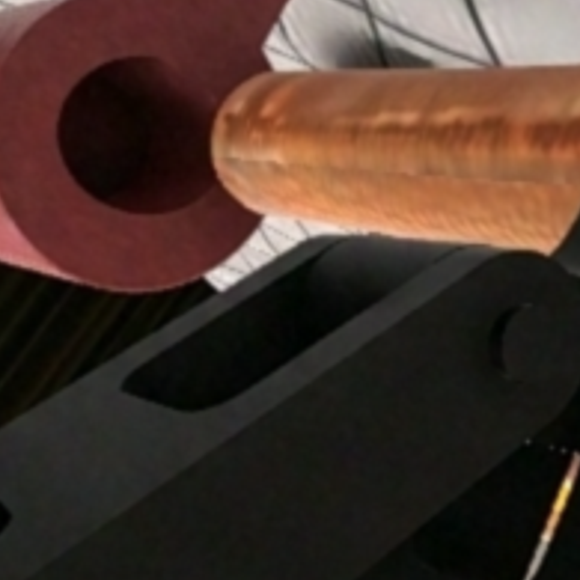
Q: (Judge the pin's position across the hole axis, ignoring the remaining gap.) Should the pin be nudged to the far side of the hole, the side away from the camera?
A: No

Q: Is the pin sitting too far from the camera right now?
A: Yes

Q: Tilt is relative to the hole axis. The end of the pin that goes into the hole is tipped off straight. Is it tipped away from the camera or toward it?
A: toward
